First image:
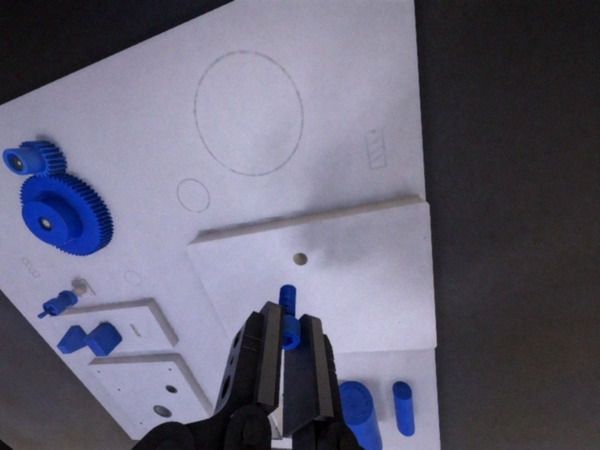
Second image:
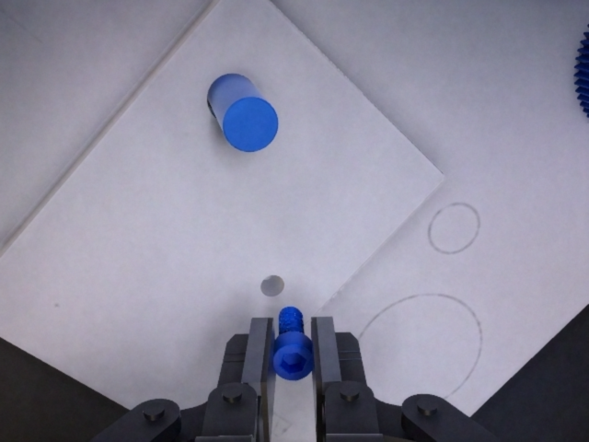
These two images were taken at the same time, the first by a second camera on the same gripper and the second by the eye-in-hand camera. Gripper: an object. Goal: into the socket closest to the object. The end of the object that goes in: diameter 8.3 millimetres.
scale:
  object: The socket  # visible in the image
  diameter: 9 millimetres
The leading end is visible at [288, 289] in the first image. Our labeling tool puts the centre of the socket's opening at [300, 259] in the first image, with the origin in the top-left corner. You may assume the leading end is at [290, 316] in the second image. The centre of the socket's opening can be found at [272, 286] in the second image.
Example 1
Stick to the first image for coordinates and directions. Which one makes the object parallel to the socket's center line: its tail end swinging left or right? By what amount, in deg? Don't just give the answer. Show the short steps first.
Leading end at [288, 289]
20 mm back along its center line: [285, 323]
If it were straight, that would be at [279, 318]
The difference has a component of 7.3 px right
At about 2.27 px/mm, that's 7.3 / 2.27 = 3.2 mm
Its tail end leans asin(3.2 / 20) = 9° that way, so its leading end points left
=> 9° left

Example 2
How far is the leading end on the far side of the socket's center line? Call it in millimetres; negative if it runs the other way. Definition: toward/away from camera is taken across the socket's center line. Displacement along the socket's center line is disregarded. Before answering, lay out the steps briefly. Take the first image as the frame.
The first image: leading end at [288, 289], socket at [300, 259]
The second image: leading end at [290, 316], socket at [272, 286]
Let g be the gap along the axis, d the offset away from the first image's camera, and s the offset to the right in the first image
s ≈ -1.8 mm
In the first image it looks 16.6 mm out along the axis: 0.55 g + 0.84 d + 0.01 s = 16.6
In the second image it looks 12.0 mm out along the axis: 0.5 g - 0.86 d - 0.01 s = 12.0
Solving: g = 27.3 mm, d = 1.9 mm
=> 1.9

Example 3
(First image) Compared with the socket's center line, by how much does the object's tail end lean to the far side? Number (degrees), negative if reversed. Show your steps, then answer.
If it were straight, the object would be seen about 41° from end-on
It's seen about 47° from end-on
Its tail end leans 47 - 41 = 6° to the far side, so its leading end points to the near side
=> 6

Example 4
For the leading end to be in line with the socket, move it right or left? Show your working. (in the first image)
Leading end at [288, 289], socket at [300, 259]
Gap along the axis ≈ 27.2 mm
Pushed straight in, it lands at [296, 261]
Its miss has a component of 2.9 px left
Scale that way ≈ 1.61 px/mm
Offset = 2.9 / 1.61 = 1.8 mm
=> Right
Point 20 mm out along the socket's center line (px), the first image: [294, 278]
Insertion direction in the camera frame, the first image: [0.15, -0.40, 0.91]
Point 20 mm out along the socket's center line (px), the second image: [283, 312]
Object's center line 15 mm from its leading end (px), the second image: [292, 339]
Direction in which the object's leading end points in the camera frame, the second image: [-0.04, -0.35, 0.94]
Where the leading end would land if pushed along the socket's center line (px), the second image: [275, 280]

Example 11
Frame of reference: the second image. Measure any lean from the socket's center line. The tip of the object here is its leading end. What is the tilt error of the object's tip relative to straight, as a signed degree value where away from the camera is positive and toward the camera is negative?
+6°

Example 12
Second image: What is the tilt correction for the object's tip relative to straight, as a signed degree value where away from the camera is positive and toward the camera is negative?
-6°
